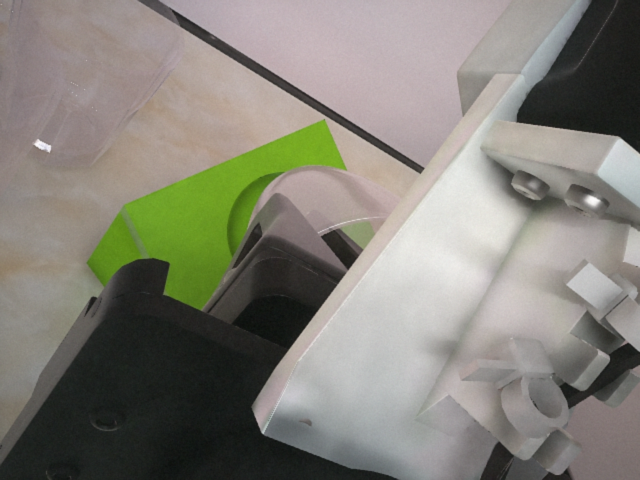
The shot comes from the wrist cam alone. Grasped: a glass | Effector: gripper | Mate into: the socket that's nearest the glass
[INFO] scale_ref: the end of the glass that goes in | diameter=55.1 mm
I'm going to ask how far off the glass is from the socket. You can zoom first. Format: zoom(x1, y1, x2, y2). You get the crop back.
zoom(170, 110, 400, 340)
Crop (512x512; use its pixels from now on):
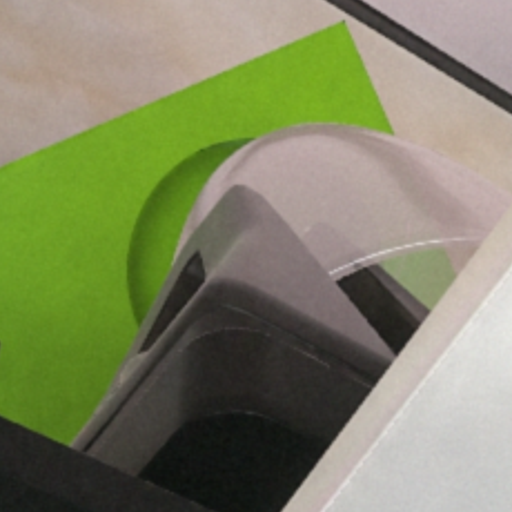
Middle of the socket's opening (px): [260, 272]
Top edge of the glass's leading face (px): [297, 121]
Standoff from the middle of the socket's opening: 31.0 mm
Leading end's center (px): [309, 240]
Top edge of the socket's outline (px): [236, 139]
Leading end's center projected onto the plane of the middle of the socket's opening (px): [258, 250]
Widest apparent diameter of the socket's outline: 270 px
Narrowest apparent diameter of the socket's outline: 256 px
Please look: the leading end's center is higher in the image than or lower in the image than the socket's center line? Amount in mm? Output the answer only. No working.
4.6 mm higher
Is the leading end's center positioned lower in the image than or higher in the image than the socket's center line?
Higher
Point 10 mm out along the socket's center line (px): [275, 270]
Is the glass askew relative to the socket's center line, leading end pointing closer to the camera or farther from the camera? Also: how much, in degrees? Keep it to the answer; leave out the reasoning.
11 degrees farther
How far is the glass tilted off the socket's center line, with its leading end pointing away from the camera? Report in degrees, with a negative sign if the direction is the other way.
11
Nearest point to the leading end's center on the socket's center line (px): [310, 264]
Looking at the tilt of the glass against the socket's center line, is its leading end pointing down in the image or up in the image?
Up
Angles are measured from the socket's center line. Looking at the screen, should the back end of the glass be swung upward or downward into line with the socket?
upward
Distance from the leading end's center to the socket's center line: 4.7 mm
